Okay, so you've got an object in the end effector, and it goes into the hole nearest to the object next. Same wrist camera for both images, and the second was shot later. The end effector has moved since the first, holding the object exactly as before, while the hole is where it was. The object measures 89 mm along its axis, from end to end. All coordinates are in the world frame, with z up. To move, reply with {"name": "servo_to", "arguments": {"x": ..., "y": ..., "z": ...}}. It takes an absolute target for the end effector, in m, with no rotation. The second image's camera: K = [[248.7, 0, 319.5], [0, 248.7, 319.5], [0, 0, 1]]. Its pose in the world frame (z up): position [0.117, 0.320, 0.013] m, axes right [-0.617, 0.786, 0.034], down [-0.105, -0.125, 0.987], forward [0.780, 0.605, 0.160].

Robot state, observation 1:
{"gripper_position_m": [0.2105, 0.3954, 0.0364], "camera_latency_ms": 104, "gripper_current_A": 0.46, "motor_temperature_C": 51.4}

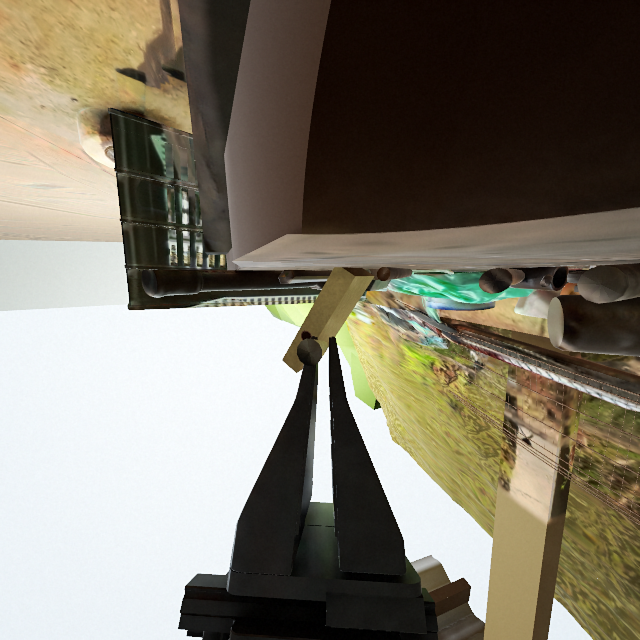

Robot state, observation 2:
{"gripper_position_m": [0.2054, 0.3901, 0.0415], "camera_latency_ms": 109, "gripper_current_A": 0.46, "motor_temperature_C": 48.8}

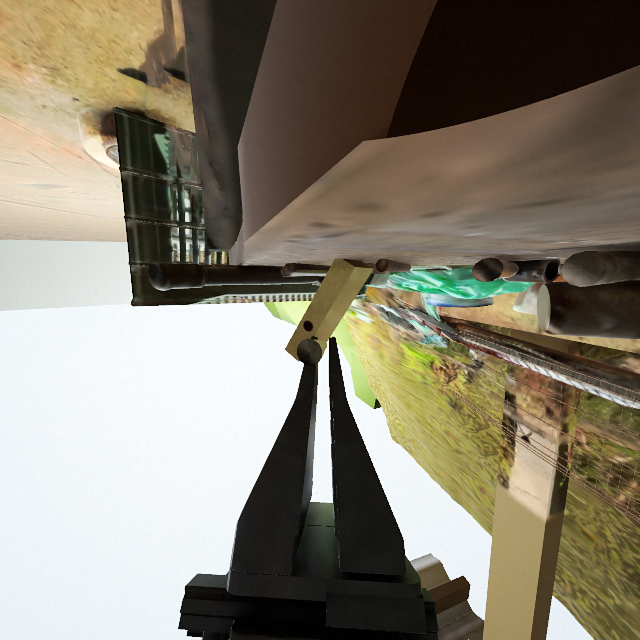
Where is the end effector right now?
[0.2054, 0.3901, 0.0415]
